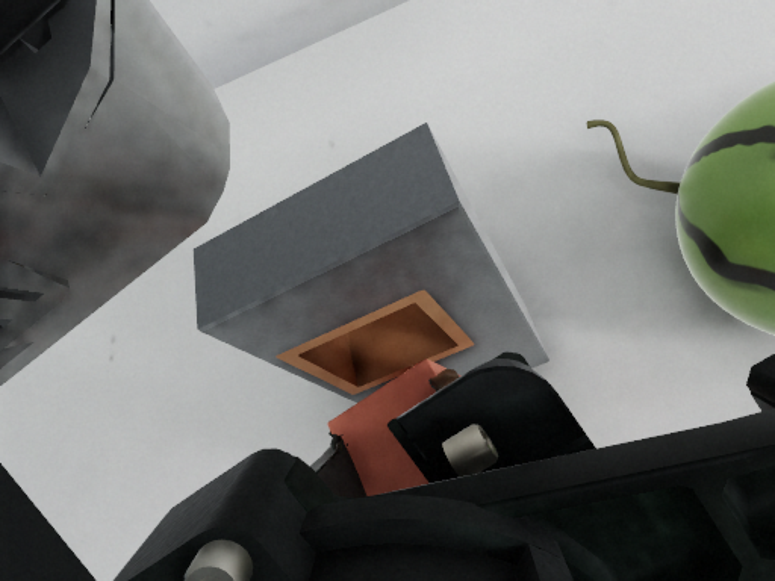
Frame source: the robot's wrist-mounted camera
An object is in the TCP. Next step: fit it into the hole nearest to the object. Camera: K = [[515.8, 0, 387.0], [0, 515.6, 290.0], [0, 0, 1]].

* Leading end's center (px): (398, 396)
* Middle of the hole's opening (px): (383, 350)
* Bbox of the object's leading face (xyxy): [325, 357, 461, 428]
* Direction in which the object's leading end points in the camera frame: [-0.44, -0.78, 0.45]
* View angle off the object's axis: 74°
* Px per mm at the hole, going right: 3.4
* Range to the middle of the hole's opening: 15.2 cm
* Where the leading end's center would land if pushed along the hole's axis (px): (390, 367)
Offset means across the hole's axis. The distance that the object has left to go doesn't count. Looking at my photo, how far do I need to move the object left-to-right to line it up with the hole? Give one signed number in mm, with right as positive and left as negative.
-0.9 mm
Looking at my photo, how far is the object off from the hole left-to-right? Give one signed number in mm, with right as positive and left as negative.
+0.9 mm
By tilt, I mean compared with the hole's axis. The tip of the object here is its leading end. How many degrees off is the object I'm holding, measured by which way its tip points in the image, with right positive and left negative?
-12°
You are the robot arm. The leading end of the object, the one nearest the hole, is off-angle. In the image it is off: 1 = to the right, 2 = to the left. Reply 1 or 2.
2
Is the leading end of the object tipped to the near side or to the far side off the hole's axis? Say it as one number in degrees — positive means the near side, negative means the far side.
3
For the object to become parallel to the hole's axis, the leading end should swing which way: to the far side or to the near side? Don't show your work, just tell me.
Far side
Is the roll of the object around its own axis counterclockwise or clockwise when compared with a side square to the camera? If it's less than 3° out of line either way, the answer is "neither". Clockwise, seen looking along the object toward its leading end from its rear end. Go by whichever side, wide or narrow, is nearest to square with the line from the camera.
Counterclockwise
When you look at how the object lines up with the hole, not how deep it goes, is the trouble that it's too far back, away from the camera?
Yes
